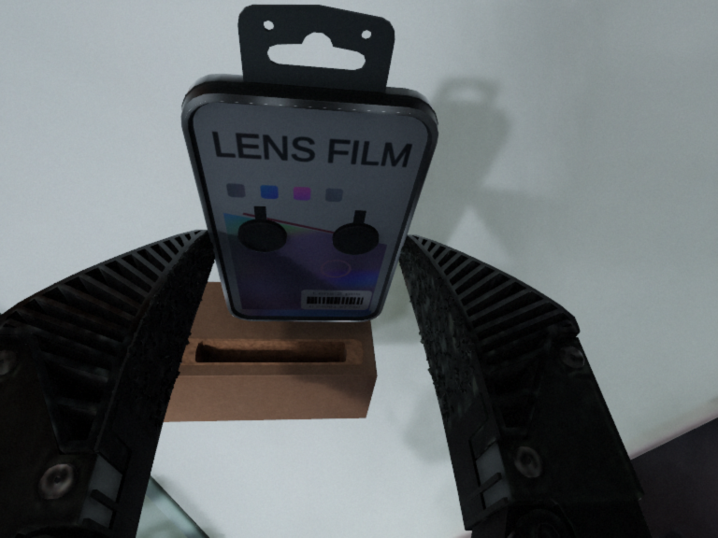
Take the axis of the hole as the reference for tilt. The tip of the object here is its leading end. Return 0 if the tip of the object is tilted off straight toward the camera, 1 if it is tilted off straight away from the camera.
1

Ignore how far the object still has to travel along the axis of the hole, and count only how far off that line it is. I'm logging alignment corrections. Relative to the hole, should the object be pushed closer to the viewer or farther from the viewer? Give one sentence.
It should be pushed closer to the viewer.

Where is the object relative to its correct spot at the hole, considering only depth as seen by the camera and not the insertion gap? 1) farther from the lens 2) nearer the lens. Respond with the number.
1

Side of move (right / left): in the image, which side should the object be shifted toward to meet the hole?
Left

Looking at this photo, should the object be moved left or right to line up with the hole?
It should be moved left.
